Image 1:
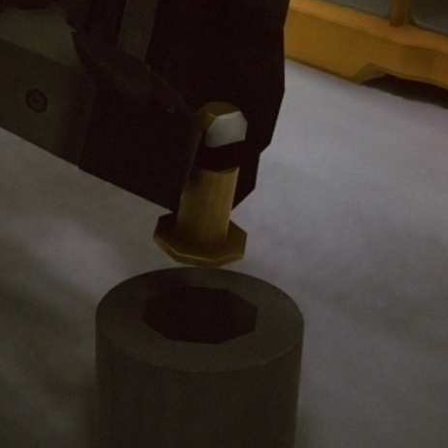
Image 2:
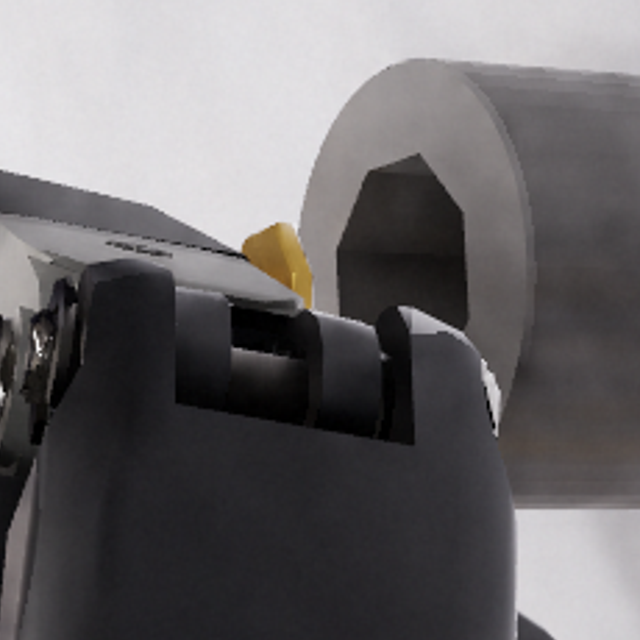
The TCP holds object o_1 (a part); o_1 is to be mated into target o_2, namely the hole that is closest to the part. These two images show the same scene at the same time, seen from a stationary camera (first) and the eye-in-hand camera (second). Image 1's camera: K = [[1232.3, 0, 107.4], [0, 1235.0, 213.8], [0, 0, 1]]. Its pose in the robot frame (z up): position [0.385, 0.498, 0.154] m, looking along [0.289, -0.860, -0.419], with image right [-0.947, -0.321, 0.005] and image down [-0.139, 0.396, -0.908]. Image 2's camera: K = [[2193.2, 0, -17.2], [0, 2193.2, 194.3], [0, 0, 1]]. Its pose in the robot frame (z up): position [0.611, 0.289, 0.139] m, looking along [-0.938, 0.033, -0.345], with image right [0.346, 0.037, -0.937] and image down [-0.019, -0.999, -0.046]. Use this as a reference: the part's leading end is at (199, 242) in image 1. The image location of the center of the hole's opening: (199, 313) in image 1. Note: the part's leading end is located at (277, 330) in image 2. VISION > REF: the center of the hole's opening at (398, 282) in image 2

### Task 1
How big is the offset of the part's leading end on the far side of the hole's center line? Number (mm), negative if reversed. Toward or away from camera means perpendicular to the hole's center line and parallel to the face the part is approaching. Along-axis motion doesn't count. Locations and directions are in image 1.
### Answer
+5

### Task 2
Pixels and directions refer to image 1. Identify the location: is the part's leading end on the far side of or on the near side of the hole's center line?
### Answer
far side

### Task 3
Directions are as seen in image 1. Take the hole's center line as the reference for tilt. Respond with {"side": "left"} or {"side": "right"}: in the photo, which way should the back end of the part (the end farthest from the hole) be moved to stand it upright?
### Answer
{"side": "left"}

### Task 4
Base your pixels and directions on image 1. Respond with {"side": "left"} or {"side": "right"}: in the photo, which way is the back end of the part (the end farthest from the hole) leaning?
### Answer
{"side": "right"}

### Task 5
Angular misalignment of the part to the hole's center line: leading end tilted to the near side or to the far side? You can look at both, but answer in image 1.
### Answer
far side

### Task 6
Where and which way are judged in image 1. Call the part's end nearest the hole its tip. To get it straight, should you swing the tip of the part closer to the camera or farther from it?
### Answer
closer
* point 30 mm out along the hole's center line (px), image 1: (205, 174)
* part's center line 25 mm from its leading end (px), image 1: (218, 131)
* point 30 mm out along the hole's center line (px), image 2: (98, 271)
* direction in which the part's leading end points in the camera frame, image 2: [0.97, 0.12, 0.21]
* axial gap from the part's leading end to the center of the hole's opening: 13 mm
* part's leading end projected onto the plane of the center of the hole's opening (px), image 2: (407, 333)
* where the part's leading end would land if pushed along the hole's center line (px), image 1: (197, 301)
